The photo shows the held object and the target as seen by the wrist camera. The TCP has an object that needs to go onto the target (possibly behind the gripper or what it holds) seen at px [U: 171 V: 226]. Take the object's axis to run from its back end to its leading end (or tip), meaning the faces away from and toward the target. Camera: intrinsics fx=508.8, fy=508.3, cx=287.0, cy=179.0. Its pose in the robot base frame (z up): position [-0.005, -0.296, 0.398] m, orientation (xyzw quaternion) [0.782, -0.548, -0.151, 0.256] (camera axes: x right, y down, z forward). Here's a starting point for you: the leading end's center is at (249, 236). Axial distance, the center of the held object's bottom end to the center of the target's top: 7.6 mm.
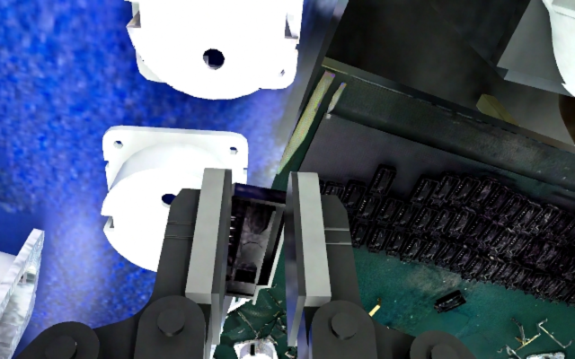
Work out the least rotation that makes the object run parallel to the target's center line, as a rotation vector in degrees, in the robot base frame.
[3, -7, 0]

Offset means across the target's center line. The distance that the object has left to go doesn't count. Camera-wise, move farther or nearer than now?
Farther

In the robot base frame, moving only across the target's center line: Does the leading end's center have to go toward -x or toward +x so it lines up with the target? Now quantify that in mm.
-x, 9.9 mm

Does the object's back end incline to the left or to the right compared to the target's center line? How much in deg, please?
left, 1 degree

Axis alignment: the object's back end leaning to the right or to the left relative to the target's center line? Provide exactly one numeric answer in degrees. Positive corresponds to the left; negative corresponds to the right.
1

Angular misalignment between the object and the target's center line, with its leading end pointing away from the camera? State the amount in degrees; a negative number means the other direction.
7

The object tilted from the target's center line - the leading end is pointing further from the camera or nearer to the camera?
further

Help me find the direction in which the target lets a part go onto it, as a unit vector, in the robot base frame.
[0.00, 0.00, -1.00]

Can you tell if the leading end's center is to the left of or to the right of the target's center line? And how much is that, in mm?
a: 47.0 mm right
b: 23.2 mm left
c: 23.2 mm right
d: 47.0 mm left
c
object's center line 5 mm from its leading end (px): (248, 246)
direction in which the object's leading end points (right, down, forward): [-0.04, -0.45, 0.89]
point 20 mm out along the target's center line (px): (160, 273)
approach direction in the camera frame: [-0.05, -0.57, 0.82]
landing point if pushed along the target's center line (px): (249, 220)
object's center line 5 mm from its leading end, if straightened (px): (248, 248)
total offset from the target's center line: 23.9 mm
